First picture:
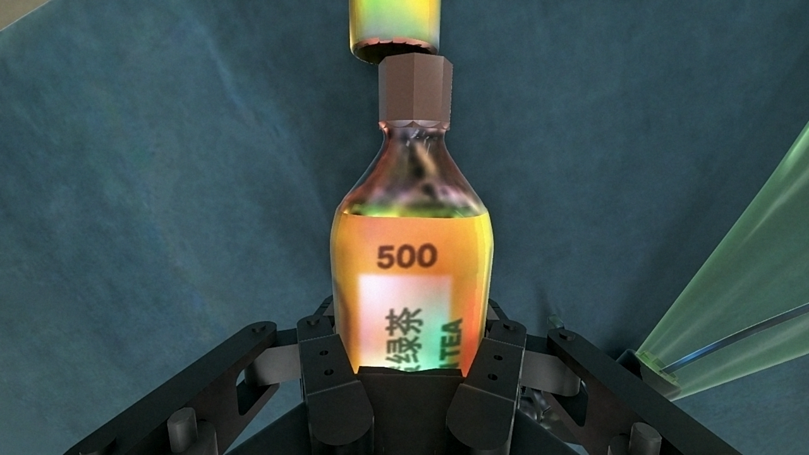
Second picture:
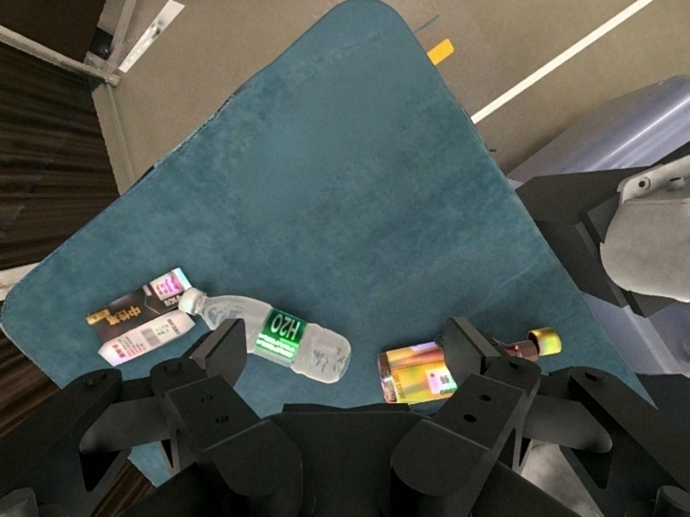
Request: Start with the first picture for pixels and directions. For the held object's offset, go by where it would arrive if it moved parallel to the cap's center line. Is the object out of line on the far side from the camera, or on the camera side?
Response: On the camera side, 2.6 mm.
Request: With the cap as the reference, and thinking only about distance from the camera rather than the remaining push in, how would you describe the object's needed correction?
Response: Further from the camera
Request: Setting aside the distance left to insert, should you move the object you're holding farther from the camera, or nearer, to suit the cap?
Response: Farther
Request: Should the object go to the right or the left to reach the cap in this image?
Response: The left
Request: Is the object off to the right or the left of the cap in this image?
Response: The right
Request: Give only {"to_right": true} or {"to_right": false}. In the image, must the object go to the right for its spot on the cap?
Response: {"to_right": false}
